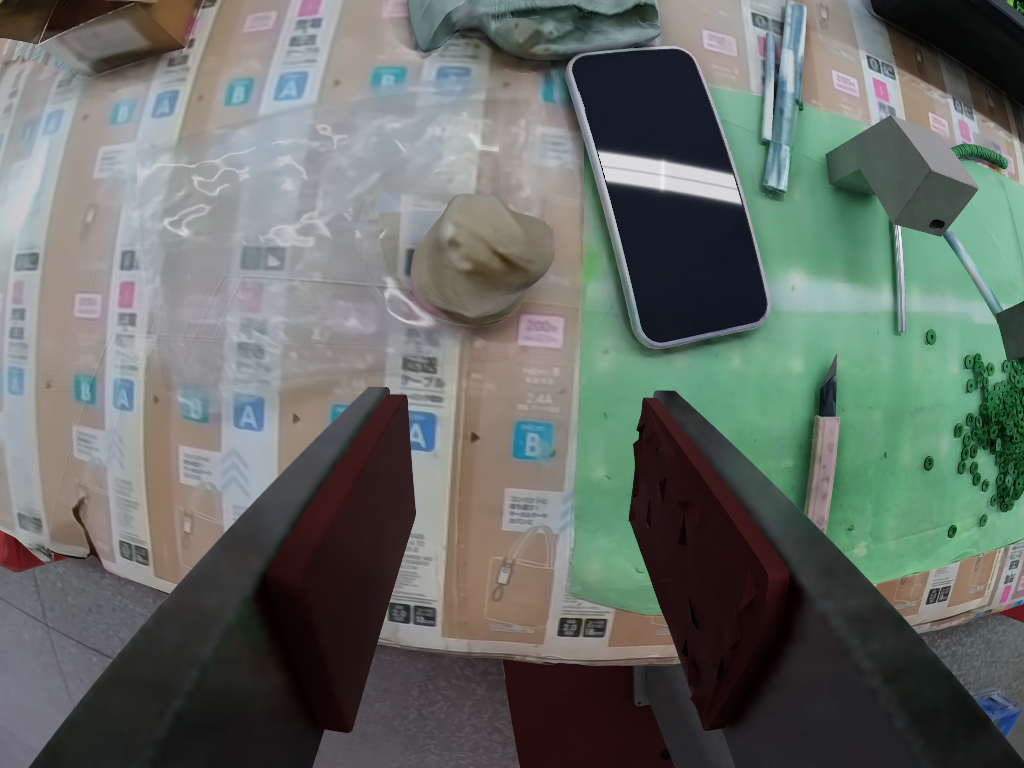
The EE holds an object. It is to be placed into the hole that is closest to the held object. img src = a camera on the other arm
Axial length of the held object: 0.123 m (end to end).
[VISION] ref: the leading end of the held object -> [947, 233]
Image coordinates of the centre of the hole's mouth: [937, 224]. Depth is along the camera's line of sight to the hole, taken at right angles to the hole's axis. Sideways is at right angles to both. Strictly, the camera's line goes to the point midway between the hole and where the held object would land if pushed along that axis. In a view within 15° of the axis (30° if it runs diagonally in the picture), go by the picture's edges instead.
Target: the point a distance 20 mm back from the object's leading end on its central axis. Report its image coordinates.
[967, 262]
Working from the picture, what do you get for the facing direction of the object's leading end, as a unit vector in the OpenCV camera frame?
[-0.11, -0.86, 0.49]
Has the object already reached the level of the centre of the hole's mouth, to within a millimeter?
No
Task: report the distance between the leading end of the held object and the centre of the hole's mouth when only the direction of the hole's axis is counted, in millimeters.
6.2 mm
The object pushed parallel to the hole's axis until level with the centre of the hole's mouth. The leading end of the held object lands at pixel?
[942, 224]
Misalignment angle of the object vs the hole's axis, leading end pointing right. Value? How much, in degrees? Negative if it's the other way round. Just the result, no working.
-6
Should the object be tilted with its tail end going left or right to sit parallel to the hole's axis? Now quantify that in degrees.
Left, 6°
